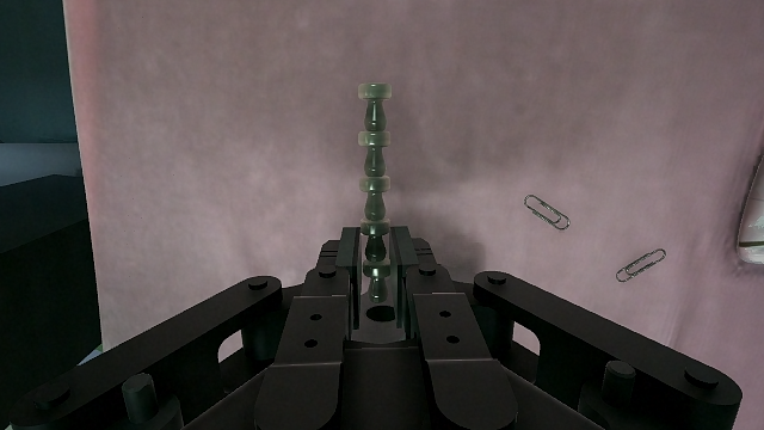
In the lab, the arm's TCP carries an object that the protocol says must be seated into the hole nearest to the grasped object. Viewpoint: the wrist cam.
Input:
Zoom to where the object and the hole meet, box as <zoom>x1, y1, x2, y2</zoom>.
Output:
<zoom>320, 170, 470, 320</zoom>
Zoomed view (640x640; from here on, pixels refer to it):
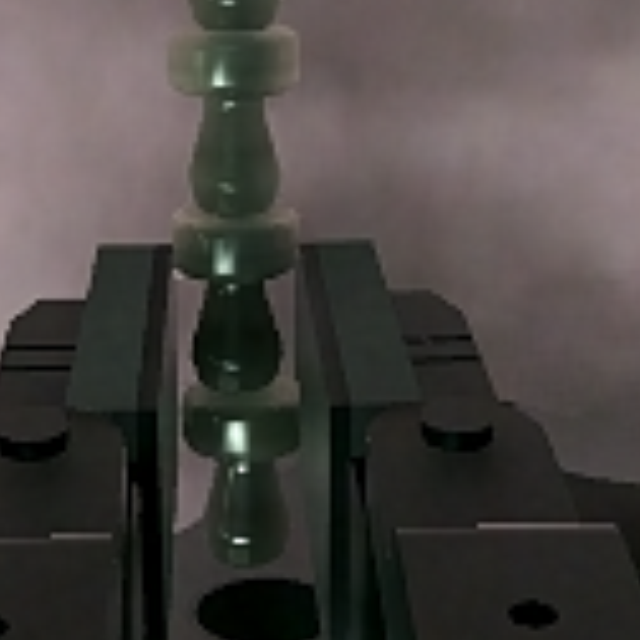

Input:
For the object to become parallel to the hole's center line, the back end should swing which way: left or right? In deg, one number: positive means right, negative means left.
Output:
+1.0

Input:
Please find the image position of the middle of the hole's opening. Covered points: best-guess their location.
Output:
(267, 611)

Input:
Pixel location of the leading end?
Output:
(247, 555)

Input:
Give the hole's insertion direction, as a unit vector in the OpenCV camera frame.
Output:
[-0.01, 0.97, 0.26]

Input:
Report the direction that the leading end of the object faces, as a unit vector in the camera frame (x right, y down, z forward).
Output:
[0.01, 0.97, 0.22]

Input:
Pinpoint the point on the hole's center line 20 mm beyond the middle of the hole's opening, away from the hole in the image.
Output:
(268, 409)

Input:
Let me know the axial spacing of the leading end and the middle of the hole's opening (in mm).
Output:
5.6 mm

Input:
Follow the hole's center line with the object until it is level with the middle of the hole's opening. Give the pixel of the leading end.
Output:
(247, 611)

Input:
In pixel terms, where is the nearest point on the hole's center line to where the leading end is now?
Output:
(267, 555)
